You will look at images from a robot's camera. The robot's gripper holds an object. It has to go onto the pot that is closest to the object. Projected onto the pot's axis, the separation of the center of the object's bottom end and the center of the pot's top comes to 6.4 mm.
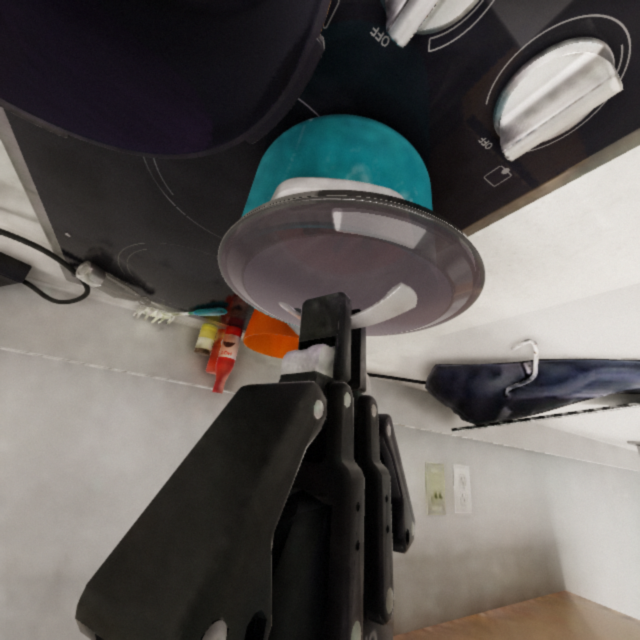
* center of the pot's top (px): [326, 289]
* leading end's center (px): [345, 284]
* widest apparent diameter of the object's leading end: 255 px
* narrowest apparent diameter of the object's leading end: 137 px
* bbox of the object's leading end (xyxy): [225, 189, 478, 328]
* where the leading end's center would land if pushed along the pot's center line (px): [346, 272]

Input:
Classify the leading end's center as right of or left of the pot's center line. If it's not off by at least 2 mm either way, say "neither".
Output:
right

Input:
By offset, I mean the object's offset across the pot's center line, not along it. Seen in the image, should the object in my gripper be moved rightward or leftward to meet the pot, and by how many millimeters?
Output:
Leftward, 9 mm

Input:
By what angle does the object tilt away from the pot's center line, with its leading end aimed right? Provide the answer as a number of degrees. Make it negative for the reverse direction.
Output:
1

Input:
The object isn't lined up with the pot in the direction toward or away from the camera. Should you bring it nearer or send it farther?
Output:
Farther

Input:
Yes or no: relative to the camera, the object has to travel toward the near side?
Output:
No

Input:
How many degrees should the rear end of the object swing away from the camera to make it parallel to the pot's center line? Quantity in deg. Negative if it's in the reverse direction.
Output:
-1

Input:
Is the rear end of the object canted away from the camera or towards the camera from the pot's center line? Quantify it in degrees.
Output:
1 deg away
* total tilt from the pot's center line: 1 deg
